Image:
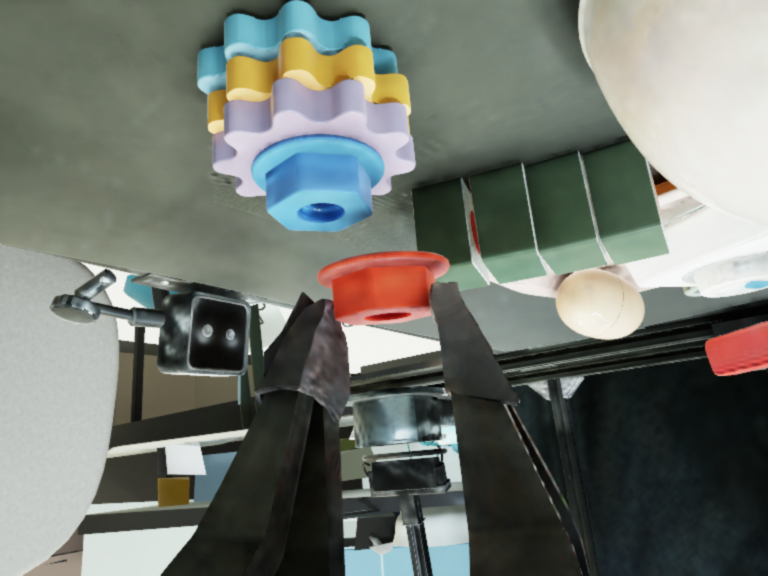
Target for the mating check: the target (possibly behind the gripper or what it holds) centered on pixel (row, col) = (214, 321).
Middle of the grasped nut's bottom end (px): (382,268)
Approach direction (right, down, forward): [-0.08, -0.95, 0.29]
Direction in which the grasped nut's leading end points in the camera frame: [-0.10, -0.97, 0.20]
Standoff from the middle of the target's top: 13.5 mm
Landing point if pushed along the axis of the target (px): (378,220)
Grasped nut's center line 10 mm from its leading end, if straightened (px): (386,304)

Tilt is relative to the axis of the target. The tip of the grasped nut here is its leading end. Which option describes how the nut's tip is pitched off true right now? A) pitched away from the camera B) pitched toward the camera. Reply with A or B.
B

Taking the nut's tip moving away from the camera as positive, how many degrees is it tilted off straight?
-5°

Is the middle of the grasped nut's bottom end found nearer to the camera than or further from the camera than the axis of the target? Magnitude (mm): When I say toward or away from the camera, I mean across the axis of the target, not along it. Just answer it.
Further, 6.5 mm

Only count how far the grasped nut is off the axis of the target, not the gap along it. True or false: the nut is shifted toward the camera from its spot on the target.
False
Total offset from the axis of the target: 16.2 mm
